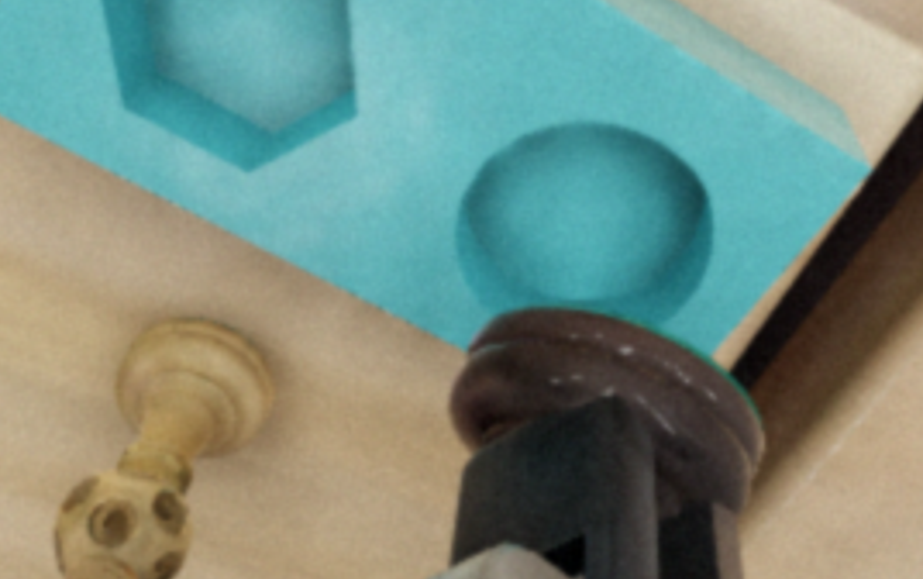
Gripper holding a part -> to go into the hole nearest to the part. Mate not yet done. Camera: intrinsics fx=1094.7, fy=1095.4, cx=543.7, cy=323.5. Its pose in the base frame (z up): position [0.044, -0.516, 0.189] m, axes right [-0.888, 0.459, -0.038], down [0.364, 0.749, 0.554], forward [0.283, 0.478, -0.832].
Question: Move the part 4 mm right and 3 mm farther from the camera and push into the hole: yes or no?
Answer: No. That move goes the wrong way. Tilt the part's back end 21 degrees right and 23 degrees closer to the camera, pivoting on its leading end. Move the part 4 mm left and 3 mm farther from the camera. Then push it straight in.

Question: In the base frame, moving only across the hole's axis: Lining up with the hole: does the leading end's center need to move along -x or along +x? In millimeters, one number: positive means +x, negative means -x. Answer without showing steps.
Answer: 5

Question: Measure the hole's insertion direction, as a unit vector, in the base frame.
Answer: [0.00, 0.00, -1.00]

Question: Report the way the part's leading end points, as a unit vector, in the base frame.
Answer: [-0.48, -0.17, -0.86]

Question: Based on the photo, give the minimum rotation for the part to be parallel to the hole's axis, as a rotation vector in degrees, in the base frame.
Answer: [10, -29, 0]

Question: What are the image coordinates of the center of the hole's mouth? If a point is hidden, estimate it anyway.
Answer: (584, 241)

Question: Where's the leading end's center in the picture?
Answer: (617, 393)

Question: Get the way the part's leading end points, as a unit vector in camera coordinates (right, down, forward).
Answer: [0.38, -0.78, 0.50]

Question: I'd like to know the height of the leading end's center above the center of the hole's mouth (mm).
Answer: 43

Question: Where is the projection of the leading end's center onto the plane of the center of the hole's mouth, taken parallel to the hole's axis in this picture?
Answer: (612, 222)

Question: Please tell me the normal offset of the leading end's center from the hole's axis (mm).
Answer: 5
